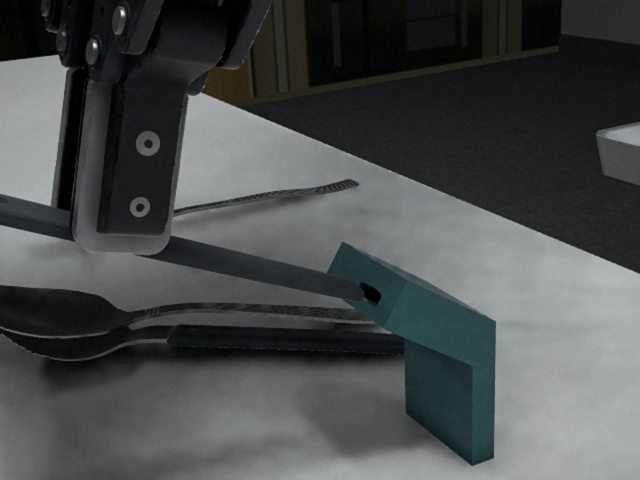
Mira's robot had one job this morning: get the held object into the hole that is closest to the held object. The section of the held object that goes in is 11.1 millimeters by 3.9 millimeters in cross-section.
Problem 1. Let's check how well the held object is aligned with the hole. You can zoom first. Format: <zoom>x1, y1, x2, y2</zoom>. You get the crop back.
<zoom>250, 180, 430, 360</zoom>
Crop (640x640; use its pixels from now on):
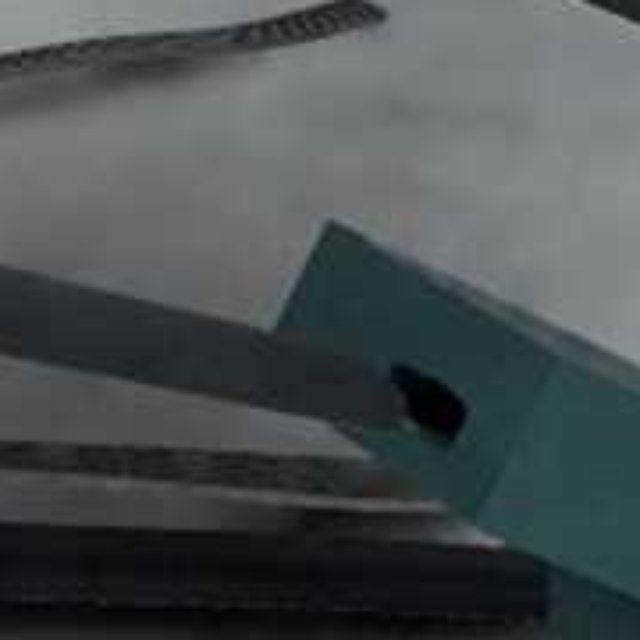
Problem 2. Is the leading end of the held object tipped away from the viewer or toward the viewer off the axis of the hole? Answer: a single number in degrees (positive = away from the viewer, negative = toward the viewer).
-1
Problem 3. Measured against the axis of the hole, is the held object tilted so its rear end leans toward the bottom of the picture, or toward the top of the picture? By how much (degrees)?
9° down
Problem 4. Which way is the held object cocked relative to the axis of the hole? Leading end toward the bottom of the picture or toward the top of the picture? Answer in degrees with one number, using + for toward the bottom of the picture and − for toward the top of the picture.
-9
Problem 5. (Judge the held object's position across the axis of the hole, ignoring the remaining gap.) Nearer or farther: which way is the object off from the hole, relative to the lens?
Nearer
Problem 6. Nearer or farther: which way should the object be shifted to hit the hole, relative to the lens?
Farther
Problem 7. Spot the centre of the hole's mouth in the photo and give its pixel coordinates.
(422,403)
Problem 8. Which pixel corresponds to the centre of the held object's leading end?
(381,393)
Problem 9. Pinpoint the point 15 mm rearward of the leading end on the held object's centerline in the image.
(224,356)
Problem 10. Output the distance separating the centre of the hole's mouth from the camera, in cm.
26.4 cm
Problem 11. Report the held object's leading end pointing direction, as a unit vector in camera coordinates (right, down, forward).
[0.82, 0.21, 0.54]
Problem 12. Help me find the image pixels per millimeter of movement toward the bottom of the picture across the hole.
12.5
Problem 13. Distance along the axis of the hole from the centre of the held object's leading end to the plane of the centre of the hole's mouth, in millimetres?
5.4 mm
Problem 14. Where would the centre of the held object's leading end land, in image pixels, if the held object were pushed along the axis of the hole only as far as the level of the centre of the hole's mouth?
(432,415)
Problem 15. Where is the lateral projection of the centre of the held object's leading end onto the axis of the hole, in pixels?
(372,381)
